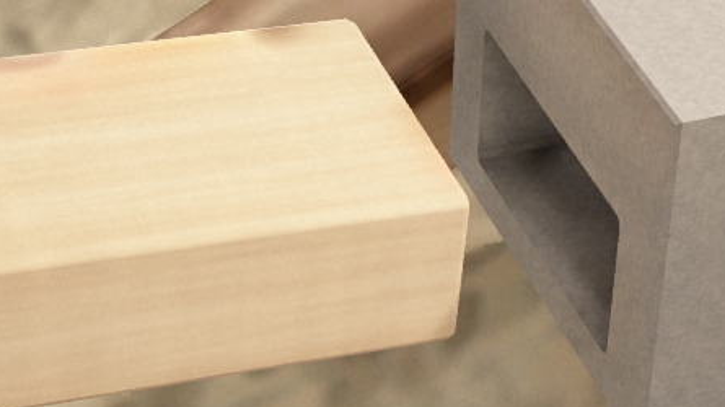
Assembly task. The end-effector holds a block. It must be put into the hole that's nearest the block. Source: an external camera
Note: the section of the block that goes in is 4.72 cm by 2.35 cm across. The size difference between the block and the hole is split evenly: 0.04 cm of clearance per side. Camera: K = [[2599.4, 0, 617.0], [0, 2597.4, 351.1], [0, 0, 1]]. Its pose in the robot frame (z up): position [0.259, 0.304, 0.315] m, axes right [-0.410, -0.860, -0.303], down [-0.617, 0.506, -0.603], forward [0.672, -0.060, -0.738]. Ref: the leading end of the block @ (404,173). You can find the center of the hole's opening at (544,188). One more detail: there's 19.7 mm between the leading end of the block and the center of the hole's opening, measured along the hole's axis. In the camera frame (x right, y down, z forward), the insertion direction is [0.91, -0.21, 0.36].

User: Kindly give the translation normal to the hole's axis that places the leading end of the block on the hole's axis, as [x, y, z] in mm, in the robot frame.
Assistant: [-4.1, 1.7, -3.8]
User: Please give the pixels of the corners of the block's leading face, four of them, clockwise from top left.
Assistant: (353,14), (474,200), (457,341), (343,150)
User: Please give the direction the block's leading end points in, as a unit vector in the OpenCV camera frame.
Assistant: [0.91, -0.16, 0.39]
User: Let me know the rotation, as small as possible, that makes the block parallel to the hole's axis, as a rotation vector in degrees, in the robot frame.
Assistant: [-4, 0, 1]
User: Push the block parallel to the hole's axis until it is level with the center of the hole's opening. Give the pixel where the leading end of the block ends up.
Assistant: (534,147)
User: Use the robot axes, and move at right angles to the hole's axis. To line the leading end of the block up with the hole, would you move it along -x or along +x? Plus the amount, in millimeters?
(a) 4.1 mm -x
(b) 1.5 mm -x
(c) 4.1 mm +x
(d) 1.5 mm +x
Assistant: a
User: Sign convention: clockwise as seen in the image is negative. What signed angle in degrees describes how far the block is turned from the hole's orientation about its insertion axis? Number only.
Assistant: 2
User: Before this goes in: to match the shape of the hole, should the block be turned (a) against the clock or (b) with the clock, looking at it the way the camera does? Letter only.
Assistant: b
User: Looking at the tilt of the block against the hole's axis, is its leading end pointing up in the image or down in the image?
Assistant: Down
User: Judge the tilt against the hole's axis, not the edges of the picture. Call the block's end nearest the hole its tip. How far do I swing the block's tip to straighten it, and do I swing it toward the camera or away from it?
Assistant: 2°, toward the camera
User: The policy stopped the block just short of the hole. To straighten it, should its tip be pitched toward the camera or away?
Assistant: Its tip should be pitched toward the camera.
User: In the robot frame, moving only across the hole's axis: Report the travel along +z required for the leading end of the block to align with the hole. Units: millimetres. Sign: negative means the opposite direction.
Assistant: -3.8
